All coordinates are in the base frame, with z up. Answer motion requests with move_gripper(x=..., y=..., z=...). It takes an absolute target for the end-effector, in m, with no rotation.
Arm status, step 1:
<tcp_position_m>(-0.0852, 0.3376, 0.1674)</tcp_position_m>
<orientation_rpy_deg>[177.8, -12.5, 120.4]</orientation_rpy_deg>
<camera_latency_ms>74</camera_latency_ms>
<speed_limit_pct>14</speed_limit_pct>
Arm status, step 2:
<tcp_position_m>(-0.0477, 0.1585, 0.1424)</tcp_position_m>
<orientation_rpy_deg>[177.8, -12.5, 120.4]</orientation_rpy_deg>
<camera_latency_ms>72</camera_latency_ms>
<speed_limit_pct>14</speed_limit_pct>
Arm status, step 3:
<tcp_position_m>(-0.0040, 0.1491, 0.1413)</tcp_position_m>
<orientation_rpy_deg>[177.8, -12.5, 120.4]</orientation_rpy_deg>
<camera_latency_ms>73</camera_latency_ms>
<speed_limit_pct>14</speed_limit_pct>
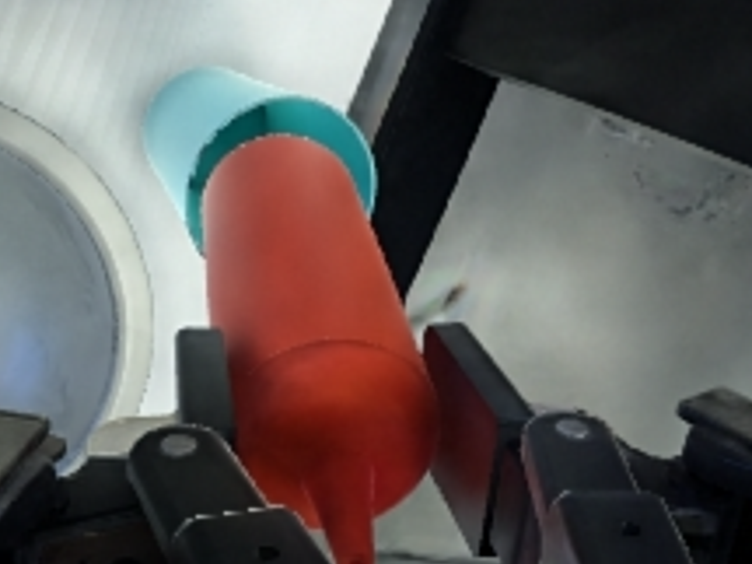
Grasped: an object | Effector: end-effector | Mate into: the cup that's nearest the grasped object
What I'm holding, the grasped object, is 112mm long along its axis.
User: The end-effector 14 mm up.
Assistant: move_gripper(x=-0.0040, y=0.1491, z=0.1553)

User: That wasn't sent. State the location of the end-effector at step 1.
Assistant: (-0.0852, 0.3376, 0.1674)
